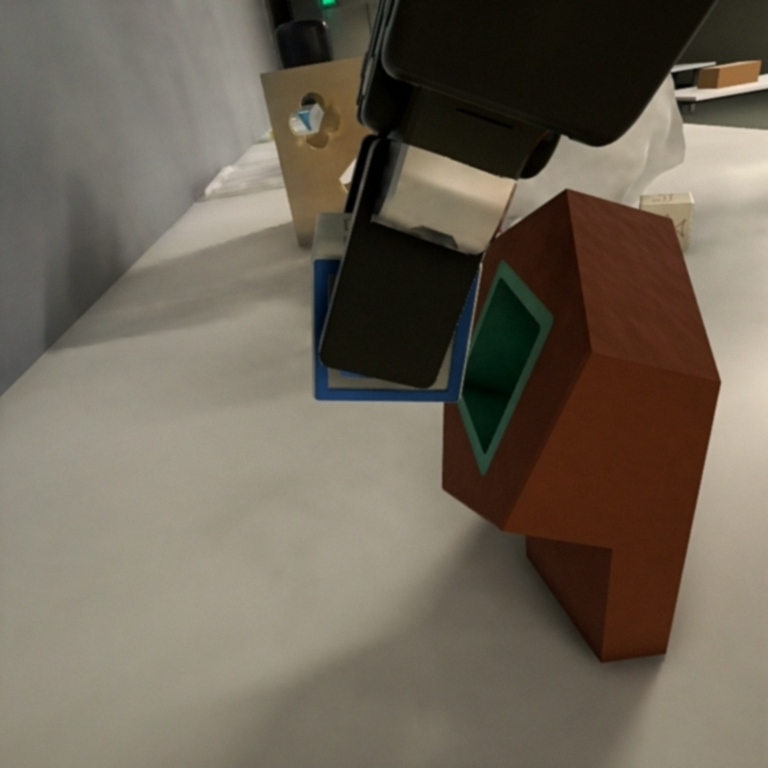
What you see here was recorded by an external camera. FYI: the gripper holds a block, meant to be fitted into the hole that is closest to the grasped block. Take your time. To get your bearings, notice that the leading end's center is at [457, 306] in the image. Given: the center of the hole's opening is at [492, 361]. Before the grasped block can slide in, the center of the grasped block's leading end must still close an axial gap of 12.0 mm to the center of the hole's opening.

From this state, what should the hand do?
Swing the block's rear end 11 deg toward the top of the picture and 3 deg toward the viewer, pivoting on its leading end. Roll it 3 deg anticlockwise, as seen from its rear end. Shift the block 9.9 mm toward the bottom of the picture and 3.0 mm away from the viewer. Then push it straight in.
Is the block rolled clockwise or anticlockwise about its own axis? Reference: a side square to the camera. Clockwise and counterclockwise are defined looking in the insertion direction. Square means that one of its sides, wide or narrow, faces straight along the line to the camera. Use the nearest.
clockwise
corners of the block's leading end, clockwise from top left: [453, 216], [484, 261], [460, 405], [437, 337]
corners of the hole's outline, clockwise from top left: [500, 275], [541, 327], [484, 457], [458, 385]
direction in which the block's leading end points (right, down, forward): [1.00, 0.01, 0.09]
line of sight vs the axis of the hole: 69 deg
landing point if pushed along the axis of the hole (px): [508, 318]
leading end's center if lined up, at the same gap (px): [442, 350]
